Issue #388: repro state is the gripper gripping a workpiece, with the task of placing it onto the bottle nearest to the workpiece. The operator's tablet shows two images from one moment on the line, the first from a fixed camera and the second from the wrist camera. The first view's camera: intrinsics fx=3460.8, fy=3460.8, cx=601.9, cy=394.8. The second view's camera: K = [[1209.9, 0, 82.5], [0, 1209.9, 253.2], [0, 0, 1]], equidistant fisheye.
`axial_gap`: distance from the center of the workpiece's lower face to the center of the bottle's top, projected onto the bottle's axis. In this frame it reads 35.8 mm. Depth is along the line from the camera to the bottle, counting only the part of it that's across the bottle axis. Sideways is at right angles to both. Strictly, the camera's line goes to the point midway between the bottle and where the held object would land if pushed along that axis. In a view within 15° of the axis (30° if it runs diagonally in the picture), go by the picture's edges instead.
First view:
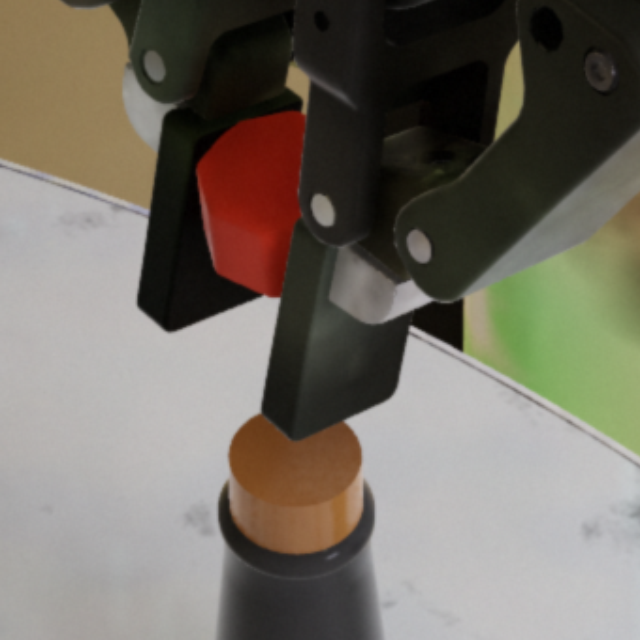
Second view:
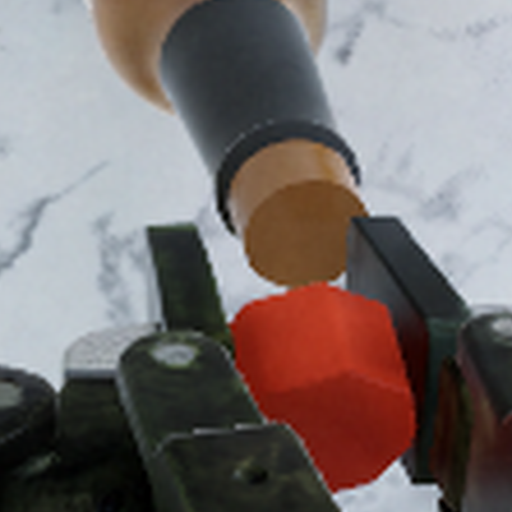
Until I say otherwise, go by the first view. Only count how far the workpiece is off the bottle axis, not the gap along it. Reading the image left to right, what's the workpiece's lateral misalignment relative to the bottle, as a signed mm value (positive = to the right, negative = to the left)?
-0.8 mm
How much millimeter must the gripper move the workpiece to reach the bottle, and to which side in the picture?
0.8 mm to the right
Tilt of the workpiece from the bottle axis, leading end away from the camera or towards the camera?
away
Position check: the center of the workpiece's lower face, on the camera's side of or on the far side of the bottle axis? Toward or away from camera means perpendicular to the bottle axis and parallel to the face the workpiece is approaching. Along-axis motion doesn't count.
far side
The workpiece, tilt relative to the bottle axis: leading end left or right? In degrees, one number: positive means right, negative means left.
+5.2
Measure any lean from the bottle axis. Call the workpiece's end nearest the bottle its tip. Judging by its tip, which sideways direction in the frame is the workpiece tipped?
Right
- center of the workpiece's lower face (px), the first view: (288, 233)
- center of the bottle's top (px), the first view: (295, 455)
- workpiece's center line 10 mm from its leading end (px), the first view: (281, 187)
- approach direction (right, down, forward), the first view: [-0.06, 0.67, 0.74]
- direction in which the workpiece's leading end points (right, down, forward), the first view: [0.02, 0.61, 0.79]
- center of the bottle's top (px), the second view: (307, 236)
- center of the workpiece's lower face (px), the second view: (301, 354)
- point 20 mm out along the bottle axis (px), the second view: (338, 316)
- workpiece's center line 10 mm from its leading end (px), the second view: (317, 414)
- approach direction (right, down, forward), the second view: [-0.07, -0.57, 0.82]
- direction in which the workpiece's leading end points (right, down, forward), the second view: [-0.06, -0.65, 0.75]
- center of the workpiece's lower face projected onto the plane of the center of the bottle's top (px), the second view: (250, 202)
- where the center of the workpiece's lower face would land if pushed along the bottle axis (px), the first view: (289, 398)
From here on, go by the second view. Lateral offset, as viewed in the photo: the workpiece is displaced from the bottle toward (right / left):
Left
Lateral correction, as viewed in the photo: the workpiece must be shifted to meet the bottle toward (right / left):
Right
